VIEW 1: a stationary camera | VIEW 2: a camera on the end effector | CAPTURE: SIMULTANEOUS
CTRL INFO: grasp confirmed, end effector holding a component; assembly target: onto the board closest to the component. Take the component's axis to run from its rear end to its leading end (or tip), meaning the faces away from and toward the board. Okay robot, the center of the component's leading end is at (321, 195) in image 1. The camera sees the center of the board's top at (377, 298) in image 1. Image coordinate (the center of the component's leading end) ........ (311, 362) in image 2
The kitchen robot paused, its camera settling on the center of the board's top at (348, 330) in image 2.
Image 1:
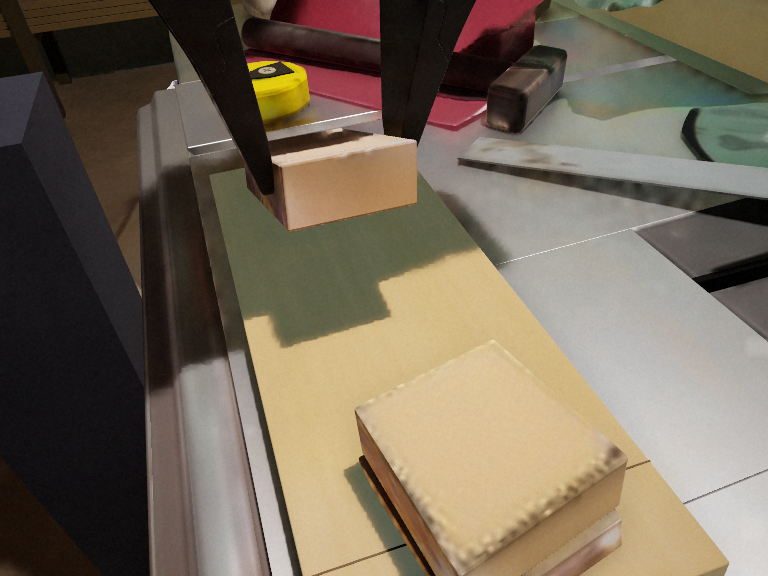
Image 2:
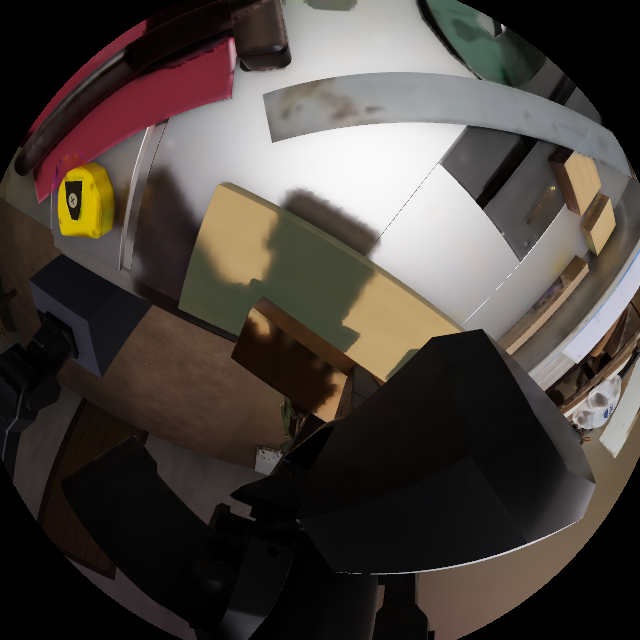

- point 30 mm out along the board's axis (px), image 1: (372, 232)
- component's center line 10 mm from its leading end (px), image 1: (316, 168)
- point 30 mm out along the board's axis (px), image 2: (352, 360)
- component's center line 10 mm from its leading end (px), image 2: (306, 371)
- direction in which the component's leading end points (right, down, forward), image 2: [0.28, -0.42, 0.86]
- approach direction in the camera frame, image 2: [-0.01, -0.63, 0.78]
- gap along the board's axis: 33.7 mm
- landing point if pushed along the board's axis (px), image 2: (312, 327)
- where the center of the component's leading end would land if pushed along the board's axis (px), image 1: (331, 267)
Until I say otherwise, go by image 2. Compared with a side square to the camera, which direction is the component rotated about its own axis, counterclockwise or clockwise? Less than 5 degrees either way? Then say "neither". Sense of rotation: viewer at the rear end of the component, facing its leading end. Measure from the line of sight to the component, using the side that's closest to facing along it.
clockwise
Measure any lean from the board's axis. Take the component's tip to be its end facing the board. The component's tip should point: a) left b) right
a
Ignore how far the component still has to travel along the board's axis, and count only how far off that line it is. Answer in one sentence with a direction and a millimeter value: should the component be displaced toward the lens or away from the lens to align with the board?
It should be displaced 5.3 mm away from the lens.
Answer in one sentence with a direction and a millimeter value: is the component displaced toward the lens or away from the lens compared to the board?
It is displaced 5.3 mm toward the lens.
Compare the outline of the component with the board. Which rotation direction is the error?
Counterclockwise
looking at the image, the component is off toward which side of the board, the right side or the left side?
the left side
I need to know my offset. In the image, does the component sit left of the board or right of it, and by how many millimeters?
Left of it, 26.1 mm
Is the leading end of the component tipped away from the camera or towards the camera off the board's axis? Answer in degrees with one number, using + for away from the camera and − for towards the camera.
13.9
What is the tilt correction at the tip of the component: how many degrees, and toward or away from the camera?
13.9° toward the camera
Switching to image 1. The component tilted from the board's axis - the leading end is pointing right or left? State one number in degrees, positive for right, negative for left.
3.4
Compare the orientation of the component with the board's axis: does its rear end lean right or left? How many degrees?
3.4 degrees left
